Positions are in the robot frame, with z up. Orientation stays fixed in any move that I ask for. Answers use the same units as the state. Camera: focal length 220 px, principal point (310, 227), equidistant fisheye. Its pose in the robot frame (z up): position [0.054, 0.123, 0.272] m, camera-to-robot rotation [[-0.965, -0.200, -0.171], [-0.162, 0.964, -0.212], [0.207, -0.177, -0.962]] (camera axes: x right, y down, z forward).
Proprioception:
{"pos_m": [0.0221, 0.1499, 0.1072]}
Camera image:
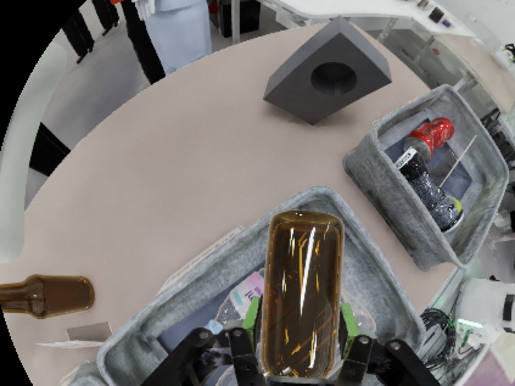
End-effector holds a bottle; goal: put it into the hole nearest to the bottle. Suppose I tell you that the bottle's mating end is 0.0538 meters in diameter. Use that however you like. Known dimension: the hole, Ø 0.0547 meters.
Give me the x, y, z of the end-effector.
[0.0221, 0.1499, 0.1072]
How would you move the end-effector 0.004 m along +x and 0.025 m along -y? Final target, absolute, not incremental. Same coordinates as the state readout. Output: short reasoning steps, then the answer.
Now at [0.0221, 0.1499, 0.1072]
Move by [0.0040, -0.0250, 0.0000]
x: 0.0221 + 0.0040 = 0.0261
y: 0.1499 - 0.0250 = 0.1249
z: 0.1072 + 0.0000 = 0.1072
So: [0.0261, 0.1249, 0.1072]
